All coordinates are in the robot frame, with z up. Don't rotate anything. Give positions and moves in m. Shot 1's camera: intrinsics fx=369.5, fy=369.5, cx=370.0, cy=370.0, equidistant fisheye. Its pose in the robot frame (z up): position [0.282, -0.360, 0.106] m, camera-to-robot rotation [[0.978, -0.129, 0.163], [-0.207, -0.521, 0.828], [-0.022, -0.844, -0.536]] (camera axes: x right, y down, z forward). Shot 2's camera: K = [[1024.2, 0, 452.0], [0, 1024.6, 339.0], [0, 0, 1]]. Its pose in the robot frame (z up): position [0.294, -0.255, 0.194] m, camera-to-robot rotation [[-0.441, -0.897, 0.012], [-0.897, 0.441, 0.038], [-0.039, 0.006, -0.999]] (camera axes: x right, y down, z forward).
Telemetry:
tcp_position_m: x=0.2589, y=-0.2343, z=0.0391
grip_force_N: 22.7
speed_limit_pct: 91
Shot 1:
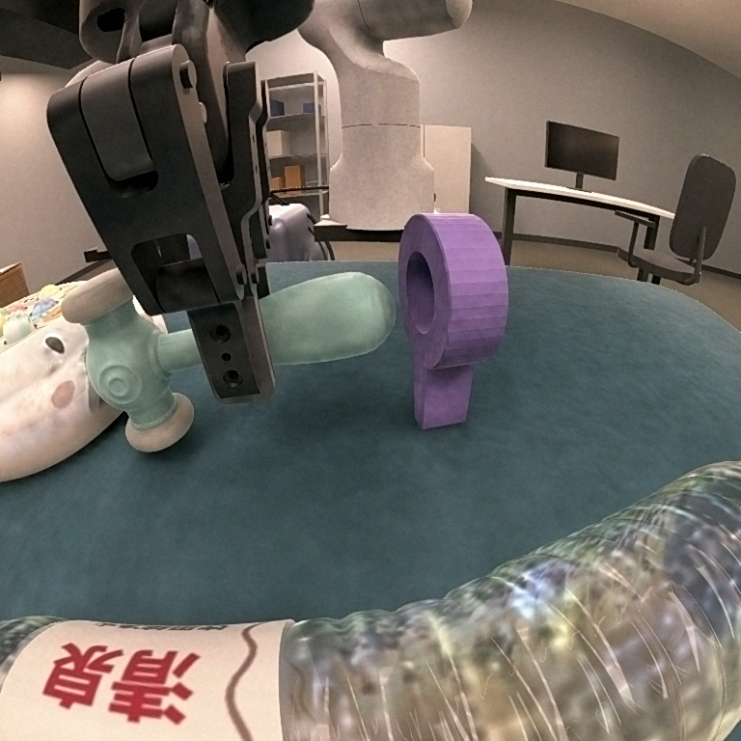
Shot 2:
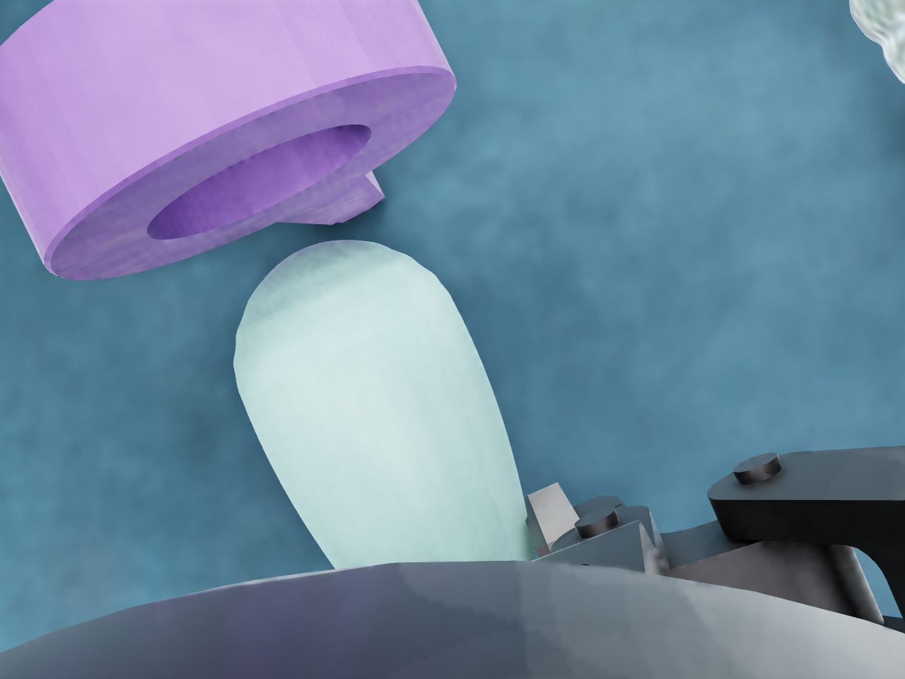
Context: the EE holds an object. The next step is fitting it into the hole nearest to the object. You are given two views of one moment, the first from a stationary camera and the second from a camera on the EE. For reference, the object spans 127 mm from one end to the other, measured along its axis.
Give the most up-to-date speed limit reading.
91%

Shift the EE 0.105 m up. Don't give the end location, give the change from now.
x=0.0000, y=0.0000, z=0.1050
